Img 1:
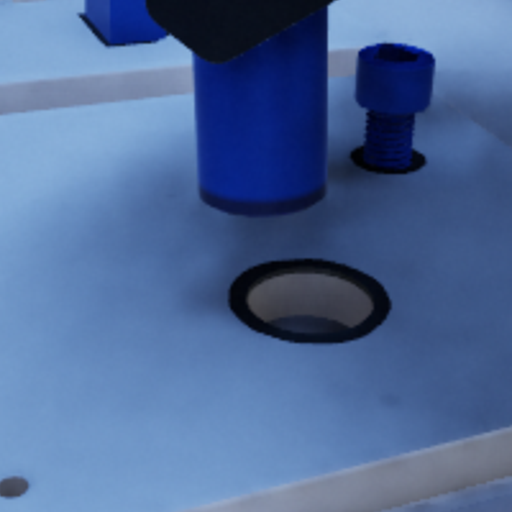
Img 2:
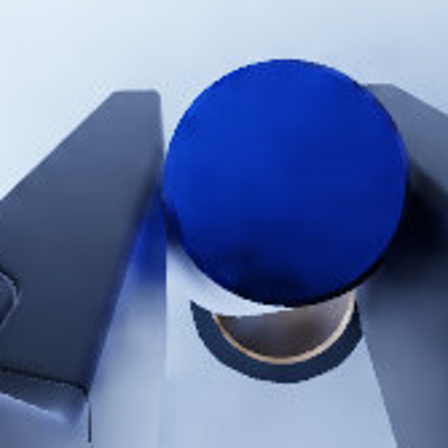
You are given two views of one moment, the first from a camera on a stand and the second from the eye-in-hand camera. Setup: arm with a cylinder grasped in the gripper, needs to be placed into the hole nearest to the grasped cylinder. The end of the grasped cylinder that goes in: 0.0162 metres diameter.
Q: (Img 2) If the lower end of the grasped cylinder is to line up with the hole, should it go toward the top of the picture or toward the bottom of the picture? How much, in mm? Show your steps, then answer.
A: Leading end at [238, 237], hole at [282, 290]
Gap along the axis ≈ 17.4 mm
Pushed straight in, it lands at [239, 238]
Its miss has a component of 52.8 px toward the top of the picture
Scale that way ≈ 8.61 px/mm
Offset = 52.8 / 8.61 = 6.1 mm
Answer: 6.1 mm down
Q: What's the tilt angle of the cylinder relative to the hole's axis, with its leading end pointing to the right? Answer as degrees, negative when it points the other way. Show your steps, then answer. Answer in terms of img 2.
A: Leading end at [238, 237]
30 mm back along its center line: [262, 208]
If it were straight, that would be at [236, 235]
The difference has a component of 25.6 px to the right
At about 12.57 px/mm, that's 25.6 / 12.57 = 2.0 mm
Its rear end leans asin(2.0 / 30) = 4° that way, so its leading end points to the left
Answer: -4
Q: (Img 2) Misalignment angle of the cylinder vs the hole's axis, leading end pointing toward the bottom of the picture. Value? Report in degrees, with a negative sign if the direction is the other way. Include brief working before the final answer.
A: Leading end at [238, 237]
30 mm back along its center line: [262, 208]
If it were straight, that would be at [236, 235]
The difference has a component of 26.7 px toward the top of the picture
At about 12.61 px/mm, that's 26.7 / 12.61 = 2.1 mm
Its rear end leans asin(2.1 / 30) = 4° that way, so its leading end points toward the bottom of the picture
Answer: 4
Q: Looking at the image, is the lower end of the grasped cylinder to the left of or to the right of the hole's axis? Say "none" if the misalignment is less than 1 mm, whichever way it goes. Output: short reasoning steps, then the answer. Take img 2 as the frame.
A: Leading end at [238, 237], hole at [282, 290]
Gap along the axis ≈ 17.4 mm
Pushed straight in, it lands at [239, 238]
Its miss has a component of 43.1 px to the left
Scale that way ≈ 8.6 px/mm
Offset = 43.1 / 8.6 = 5.0 mm
Answer: left
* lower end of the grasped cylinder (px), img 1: [262, 193]
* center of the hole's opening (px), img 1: [310, 298]
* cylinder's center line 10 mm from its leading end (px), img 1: [261, 117]
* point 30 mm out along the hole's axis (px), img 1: [323, 90]
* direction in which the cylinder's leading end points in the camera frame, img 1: [0.01, 0.93, 0.38]
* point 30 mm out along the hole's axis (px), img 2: [291, 302]
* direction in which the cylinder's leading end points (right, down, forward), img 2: [-0.05, 0.21, 0.98]
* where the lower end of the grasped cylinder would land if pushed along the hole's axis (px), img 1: [258, 311]
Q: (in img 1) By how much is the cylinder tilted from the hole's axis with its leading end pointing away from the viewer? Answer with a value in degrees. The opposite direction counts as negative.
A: -4
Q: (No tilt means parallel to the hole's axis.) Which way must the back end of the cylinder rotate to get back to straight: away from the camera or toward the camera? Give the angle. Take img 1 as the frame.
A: Toward the camera, 4°
